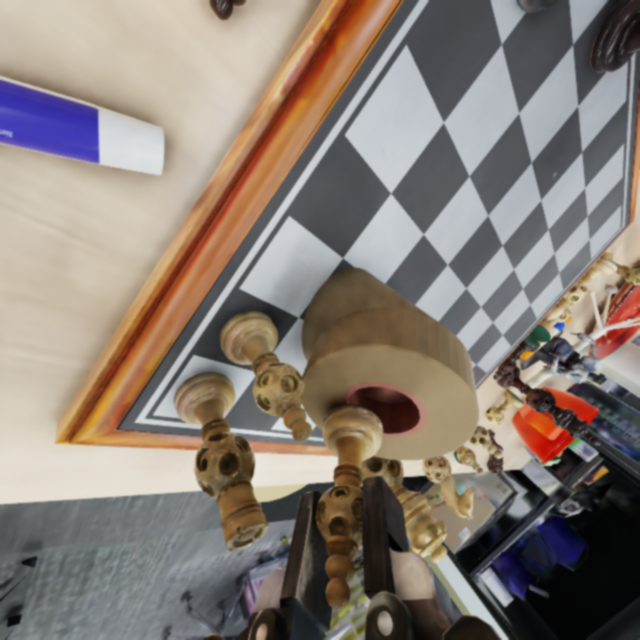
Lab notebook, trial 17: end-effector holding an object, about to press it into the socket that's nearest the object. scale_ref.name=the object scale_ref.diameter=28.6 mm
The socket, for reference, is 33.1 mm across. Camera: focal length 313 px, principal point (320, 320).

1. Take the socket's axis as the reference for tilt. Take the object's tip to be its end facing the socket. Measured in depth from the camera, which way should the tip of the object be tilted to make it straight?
Toward the camera
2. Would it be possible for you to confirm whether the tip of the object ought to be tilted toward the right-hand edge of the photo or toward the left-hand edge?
It ought to be tilted toward the right-hand edge.
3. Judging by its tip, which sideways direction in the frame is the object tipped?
Left
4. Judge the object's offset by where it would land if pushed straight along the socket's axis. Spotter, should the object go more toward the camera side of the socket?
Yes
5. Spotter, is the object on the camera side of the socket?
No
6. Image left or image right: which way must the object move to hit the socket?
Image right
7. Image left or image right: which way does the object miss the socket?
Image left
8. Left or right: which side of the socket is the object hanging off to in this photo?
left
